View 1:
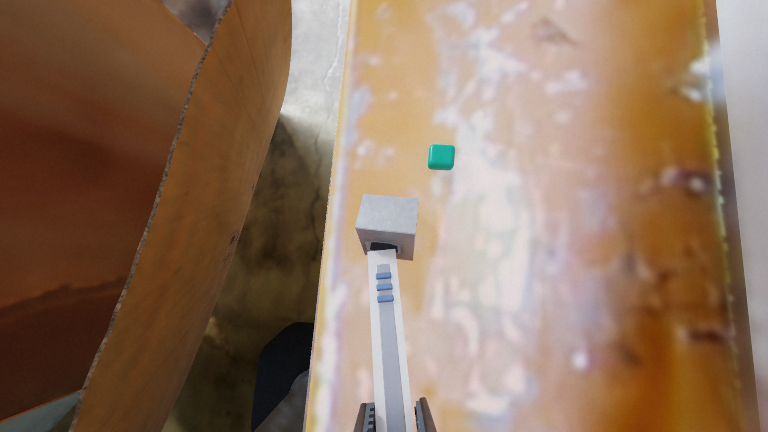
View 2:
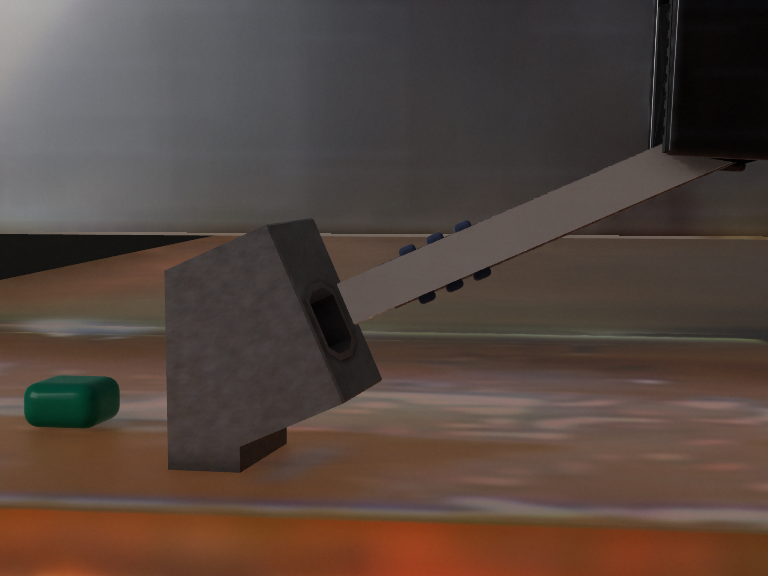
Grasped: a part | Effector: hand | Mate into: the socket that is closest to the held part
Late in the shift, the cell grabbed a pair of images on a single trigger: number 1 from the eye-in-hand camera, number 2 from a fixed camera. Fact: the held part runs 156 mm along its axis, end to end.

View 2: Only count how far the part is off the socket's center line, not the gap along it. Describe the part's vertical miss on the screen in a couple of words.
Too far up
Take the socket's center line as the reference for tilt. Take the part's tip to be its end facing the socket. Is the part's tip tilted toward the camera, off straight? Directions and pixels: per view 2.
Yes.
